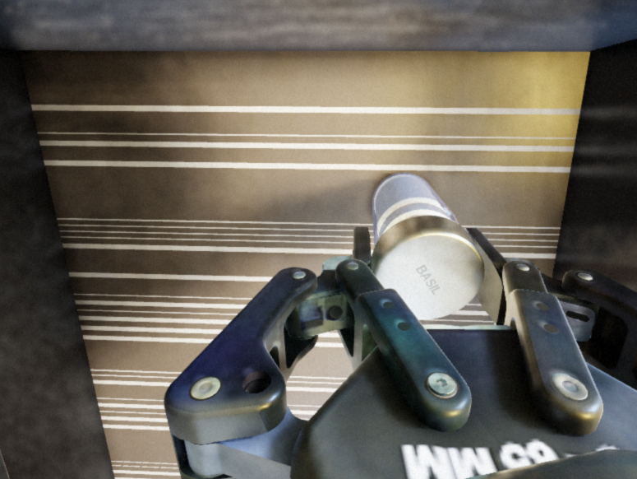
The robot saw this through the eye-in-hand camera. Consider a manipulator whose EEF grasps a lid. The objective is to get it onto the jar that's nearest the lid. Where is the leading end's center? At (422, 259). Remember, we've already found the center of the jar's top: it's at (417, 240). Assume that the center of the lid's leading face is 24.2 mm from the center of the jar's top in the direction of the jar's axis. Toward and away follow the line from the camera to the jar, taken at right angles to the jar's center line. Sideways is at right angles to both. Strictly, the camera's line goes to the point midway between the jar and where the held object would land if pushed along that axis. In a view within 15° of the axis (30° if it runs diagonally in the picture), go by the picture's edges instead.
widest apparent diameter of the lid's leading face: 104 px
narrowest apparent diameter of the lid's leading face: 83 px
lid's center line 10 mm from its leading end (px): (427, 274)
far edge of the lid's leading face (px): (436, 295)
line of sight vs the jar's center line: 22°
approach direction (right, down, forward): [0.04, -0.26, 0.97]
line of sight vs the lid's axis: 38°
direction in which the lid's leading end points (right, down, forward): [-0.02, -0.46, 0.89]
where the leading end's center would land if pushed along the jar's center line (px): (415, 239)
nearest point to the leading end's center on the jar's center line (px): (425, 260)
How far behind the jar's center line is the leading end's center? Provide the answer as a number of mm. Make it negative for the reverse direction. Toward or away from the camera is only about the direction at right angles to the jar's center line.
-1
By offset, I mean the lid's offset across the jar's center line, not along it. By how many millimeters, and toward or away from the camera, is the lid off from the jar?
1 mm toward the camera.
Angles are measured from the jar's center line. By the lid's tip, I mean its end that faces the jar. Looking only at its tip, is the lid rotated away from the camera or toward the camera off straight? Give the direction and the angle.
Toward the camera, 13°
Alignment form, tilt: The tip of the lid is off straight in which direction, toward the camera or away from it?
The tip is off straight by 13° toward the camera.
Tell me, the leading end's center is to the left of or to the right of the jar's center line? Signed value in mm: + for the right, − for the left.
-1
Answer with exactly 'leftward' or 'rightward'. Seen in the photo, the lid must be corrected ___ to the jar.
rightward
